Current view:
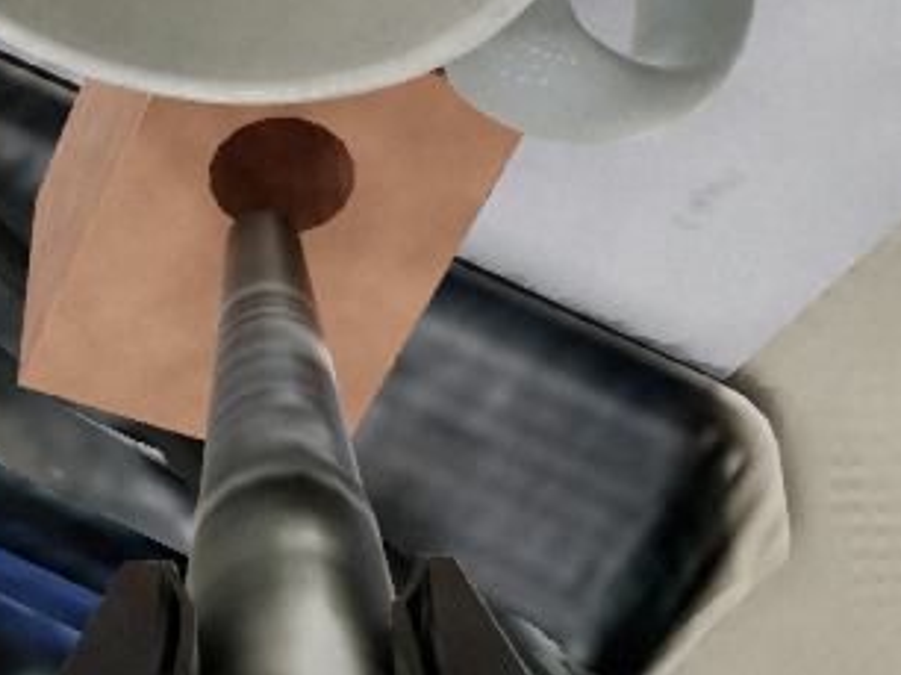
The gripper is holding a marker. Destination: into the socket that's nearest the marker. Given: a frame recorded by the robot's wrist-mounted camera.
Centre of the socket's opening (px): (282, 176)
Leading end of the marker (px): (262, 240)
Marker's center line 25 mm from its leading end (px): (268, 321)
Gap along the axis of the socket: 3.9 mm
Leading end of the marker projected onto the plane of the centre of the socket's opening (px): (261, 221)
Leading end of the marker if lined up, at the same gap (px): (283, 195)
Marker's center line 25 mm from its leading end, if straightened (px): (269, 373)
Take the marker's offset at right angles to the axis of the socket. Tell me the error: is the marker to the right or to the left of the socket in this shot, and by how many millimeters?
To the left, 3.0 millimeters
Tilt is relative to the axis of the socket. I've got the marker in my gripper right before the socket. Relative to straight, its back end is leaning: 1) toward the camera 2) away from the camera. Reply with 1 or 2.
1
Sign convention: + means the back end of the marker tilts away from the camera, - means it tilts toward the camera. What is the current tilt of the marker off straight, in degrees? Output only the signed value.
-17
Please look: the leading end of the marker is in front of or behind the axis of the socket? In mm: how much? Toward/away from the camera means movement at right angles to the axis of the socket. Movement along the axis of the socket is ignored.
7.2 mm behind
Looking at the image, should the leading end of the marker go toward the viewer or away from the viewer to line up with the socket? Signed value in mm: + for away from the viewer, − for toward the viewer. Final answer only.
-7.2
